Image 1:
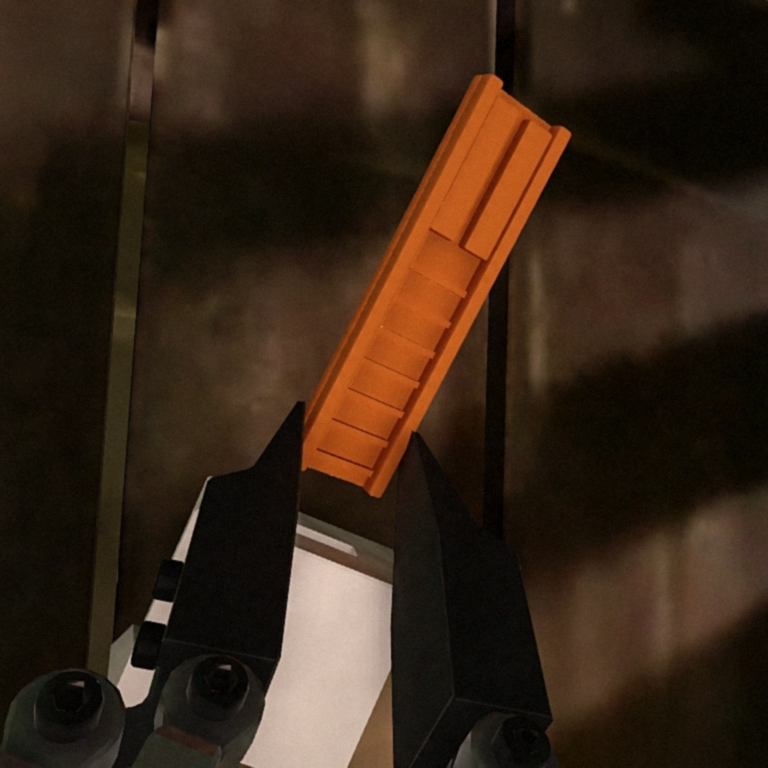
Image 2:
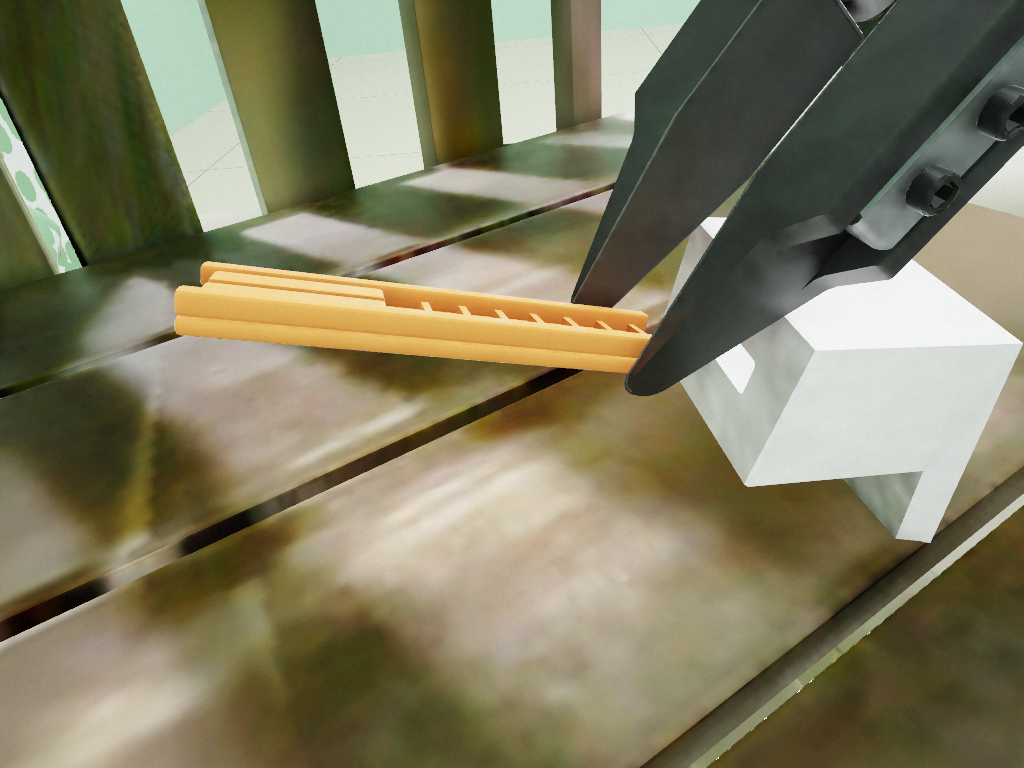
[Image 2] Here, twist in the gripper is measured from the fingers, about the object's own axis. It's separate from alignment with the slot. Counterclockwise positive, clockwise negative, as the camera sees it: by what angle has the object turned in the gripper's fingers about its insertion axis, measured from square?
17°
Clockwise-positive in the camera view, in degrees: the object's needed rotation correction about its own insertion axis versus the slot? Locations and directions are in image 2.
19°
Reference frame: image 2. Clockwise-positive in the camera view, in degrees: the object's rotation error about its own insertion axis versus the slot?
-19°
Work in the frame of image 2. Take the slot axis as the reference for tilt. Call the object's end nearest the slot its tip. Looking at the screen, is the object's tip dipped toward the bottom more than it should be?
Yes
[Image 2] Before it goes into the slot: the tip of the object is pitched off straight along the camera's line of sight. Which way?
Away from the lens
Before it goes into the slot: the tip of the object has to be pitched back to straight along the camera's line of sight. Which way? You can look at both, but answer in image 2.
Toward the lens
